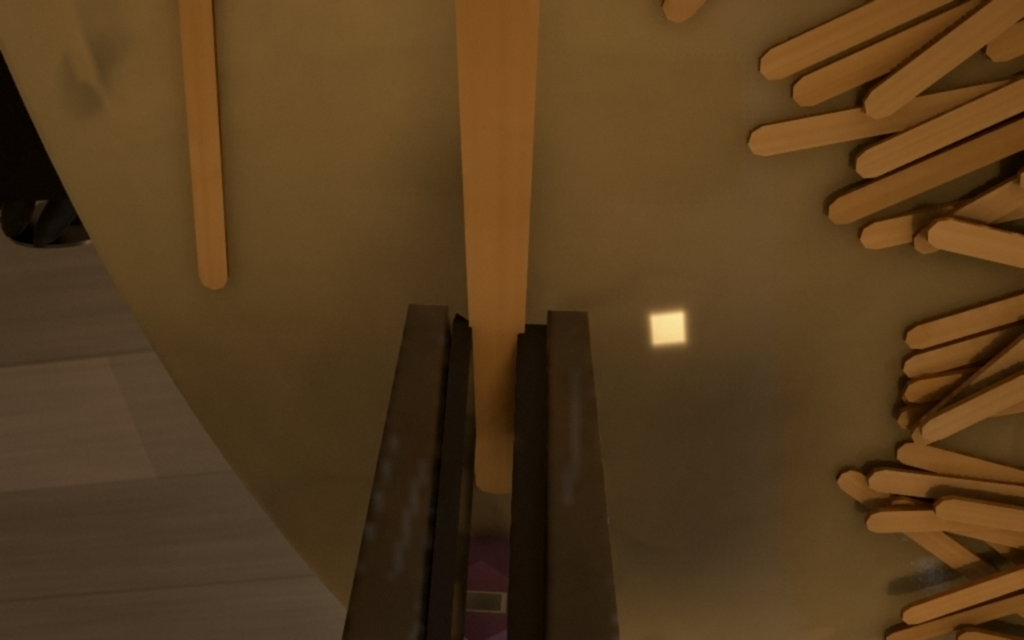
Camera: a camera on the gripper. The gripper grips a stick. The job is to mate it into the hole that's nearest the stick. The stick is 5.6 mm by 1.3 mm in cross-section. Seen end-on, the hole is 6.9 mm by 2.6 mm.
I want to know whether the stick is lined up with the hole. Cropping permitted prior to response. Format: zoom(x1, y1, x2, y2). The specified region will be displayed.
zoom(320, 250, 710, 640)
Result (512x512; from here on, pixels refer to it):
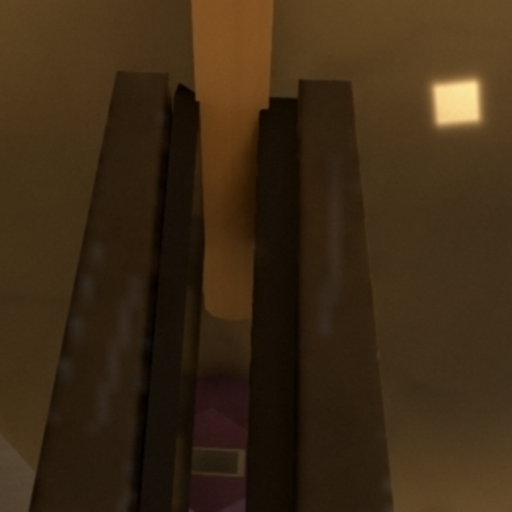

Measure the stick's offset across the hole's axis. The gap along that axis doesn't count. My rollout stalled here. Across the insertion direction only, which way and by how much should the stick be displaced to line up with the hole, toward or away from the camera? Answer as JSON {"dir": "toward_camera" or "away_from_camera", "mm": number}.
{"dir": "toward_camera", "mm": 7.8}

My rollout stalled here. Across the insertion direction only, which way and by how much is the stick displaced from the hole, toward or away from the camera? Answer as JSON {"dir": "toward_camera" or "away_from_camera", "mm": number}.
{"dir": "away_from_camera", "mm": 7.8}

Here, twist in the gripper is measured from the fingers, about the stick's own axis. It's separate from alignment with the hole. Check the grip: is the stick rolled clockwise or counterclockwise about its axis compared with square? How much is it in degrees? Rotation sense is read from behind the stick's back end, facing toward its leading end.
clockwise, 1 deg

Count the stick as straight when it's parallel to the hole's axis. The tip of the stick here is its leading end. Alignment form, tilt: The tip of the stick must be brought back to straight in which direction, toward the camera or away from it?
The tip must be brought back 5° toward the camera.

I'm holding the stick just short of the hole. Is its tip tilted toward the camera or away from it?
Away from the camera.

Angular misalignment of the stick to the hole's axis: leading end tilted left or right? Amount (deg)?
right, 1 deg

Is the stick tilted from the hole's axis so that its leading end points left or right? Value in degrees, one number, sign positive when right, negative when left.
+1
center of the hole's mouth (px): (207, 461)
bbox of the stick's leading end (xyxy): [210, 307, 254, 321]
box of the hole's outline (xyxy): [176, 448, 238, 474]
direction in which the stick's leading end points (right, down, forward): [-0.01, 0.56, 0.83]
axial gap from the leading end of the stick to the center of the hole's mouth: 20.0 mm
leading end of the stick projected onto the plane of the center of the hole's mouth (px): (228, 397)
